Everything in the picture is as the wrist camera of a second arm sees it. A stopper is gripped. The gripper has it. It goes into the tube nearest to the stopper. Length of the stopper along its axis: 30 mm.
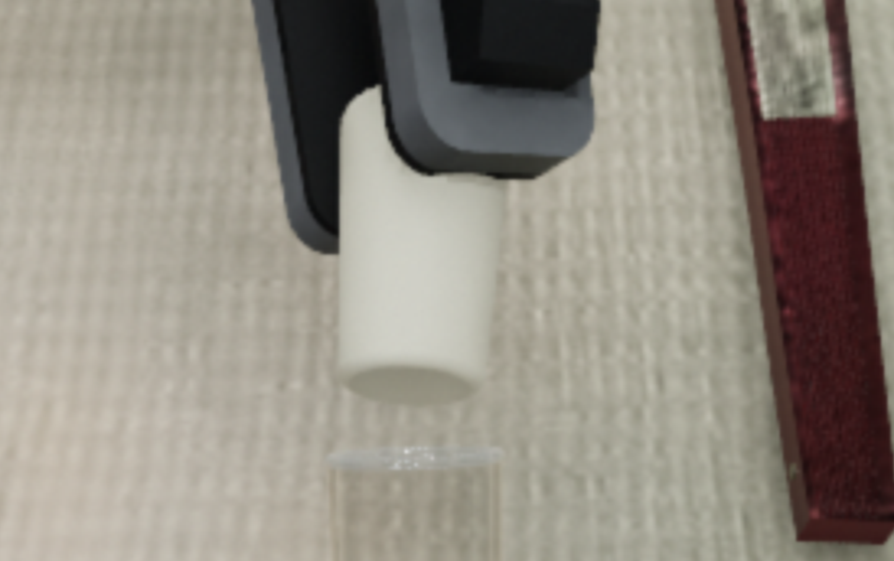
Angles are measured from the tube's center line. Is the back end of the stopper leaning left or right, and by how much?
Right, 5.1°

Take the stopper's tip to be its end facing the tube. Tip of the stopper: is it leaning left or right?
Left.

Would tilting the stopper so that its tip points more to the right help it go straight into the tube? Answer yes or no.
yes

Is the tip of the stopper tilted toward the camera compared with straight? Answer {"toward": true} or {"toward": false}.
{"toward": true}

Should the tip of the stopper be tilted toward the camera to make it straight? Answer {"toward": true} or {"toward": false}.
{"toward": false}
